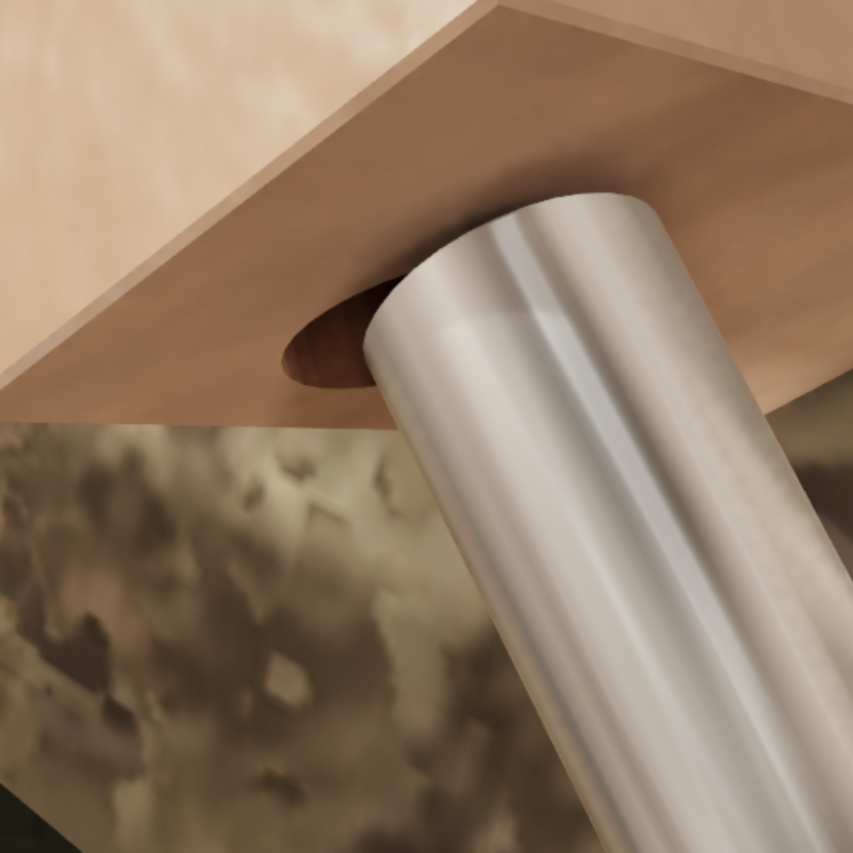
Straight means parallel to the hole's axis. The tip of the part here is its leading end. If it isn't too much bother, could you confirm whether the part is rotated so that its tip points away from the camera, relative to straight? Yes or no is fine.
Yes
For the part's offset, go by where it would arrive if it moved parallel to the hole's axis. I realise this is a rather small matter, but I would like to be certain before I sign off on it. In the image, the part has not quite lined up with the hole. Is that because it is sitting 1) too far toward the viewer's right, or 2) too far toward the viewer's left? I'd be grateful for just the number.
1
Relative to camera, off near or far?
Near
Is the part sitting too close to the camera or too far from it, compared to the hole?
Too close
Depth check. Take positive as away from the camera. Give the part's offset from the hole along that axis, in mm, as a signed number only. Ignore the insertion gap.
-11.3
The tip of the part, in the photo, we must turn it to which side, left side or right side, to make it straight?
right
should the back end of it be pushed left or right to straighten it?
left
